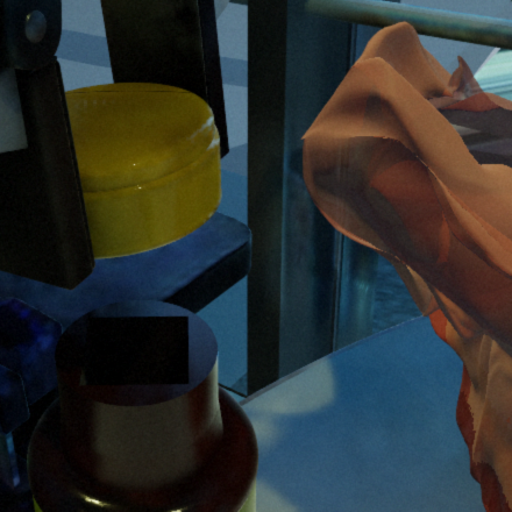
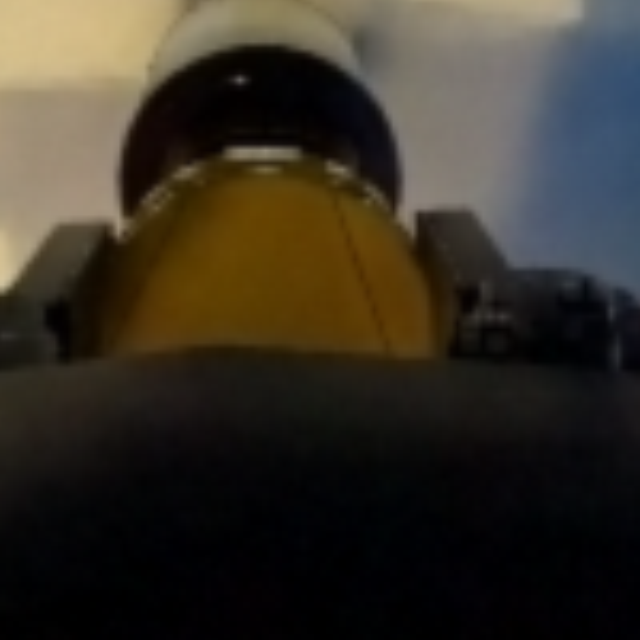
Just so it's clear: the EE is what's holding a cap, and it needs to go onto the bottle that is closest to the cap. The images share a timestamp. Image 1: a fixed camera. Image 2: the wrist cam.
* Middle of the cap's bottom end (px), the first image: (113, 201)
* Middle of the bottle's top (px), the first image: (136, 349)
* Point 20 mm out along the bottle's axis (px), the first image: (131, 266)
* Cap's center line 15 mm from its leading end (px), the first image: (101, 126)
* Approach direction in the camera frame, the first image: [0.04, 0.88, 0.48]
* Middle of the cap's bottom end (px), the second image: (264, 302)
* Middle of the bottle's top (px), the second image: (264, 235)
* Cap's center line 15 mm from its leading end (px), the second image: (265, 340)
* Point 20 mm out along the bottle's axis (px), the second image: (267, 282)
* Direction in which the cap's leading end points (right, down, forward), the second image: [-0.06, -0.16, 0.99]
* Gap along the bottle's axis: 34 mm
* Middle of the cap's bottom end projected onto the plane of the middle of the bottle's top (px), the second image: (259, 218)
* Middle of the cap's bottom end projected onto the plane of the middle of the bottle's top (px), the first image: (123, 346)
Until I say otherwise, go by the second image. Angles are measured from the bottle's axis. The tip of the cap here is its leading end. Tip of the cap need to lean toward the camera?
Yes
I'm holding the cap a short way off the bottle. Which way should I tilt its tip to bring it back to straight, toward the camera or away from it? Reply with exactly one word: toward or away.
toward
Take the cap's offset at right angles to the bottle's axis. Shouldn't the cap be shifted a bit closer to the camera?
No
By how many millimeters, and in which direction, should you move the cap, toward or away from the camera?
3 mm away from the camera
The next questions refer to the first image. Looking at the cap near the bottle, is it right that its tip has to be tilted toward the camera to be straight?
No
